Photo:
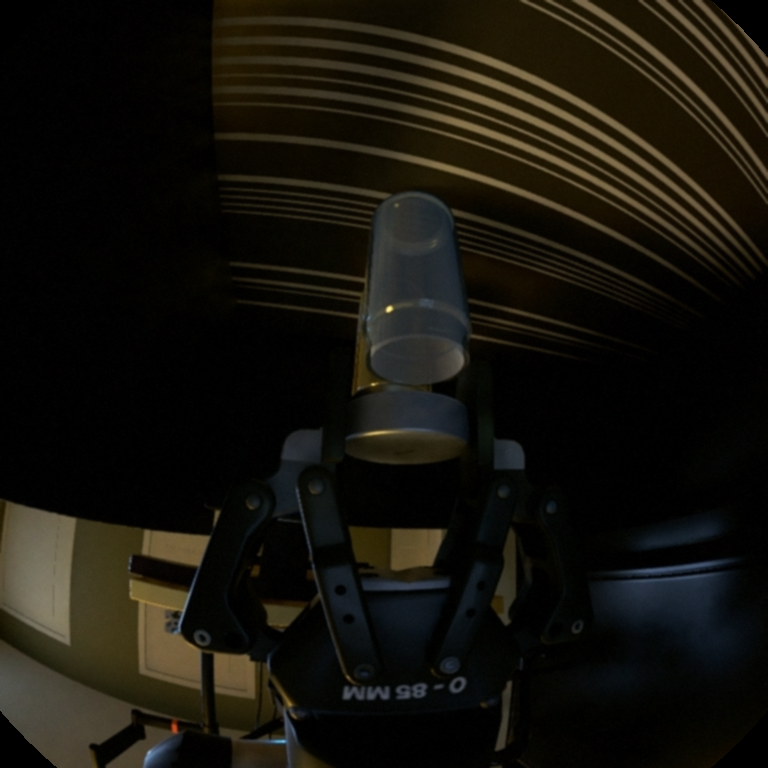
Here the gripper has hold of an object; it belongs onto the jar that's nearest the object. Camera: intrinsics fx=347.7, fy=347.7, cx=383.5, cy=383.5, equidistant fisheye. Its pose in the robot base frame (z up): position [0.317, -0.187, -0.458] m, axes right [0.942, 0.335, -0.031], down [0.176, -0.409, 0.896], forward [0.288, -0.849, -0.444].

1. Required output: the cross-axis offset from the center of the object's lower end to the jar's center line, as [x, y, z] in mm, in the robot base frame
[3.1, 4.1, 0.0]
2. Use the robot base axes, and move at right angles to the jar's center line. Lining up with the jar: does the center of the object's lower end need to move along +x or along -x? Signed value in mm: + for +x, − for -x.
+3.1
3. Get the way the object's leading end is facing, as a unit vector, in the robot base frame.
[-0.01, 0.02, -1.00]
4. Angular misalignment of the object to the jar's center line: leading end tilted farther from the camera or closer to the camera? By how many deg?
1° closer
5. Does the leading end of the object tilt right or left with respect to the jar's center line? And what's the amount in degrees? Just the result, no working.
0°
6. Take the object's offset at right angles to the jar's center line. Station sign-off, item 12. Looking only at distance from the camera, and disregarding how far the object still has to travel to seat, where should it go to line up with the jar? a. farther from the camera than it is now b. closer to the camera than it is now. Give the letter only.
b
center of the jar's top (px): (416,338)
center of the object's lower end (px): (404,415)
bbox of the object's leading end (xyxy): [342, 390, 467, 433]
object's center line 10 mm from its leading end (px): (404,442)
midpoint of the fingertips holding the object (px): (408,359)
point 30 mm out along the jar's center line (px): (417,410)
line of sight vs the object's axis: 70°
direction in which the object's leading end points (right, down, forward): [0.03, -0.91, 0.42]
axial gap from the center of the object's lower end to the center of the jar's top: 30.9 mm
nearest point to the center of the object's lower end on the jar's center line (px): (417,412)
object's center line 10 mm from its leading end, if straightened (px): (404,442)
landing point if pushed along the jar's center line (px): (405,342)
